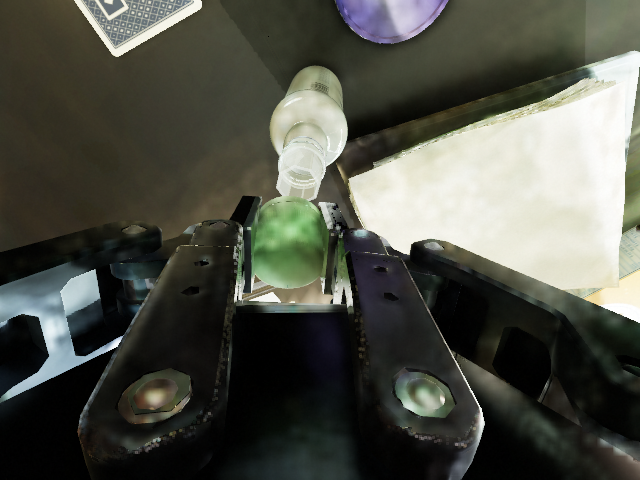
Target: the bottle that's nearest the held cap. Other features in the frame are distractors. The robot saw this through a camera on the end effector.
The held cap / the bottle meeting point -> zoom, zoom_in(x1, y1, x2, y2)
zoom_in(180, 120, 370, 310)
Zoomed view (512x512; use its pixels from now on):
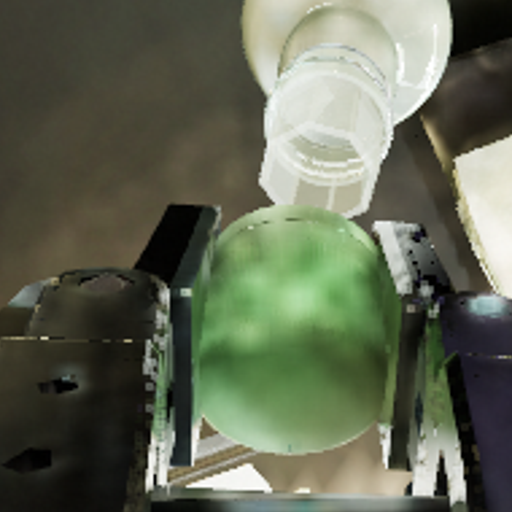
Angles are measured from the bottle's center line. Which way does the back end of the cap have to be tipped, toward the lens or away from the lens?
Toward the lens
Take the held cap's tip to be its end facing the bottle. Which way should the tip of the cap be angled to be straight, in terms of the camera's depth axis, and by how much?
Away from the camera, 4°
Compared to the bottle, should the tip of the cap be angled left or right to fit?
Right.
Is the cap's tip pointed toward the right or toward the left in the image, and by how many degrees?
Toward the left, 6°
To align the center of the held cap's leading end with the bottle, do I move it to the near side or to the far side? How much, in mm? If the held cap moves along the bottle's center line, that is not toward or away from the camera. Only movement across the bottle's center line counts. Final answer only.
Far side, 1.5 mm
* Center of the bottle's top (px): (318, 176)
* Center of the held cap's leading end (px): (295, 275)
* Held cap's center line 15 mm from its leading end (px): (292, 350)
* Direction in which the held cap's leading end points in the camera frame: [-0.04, -0.69, 0.72]
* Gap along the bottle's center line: 31.3 mm
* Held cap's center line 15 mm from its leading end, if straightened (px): (282, 342)
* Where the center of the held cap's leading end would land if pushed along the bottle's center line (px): (317, 168)
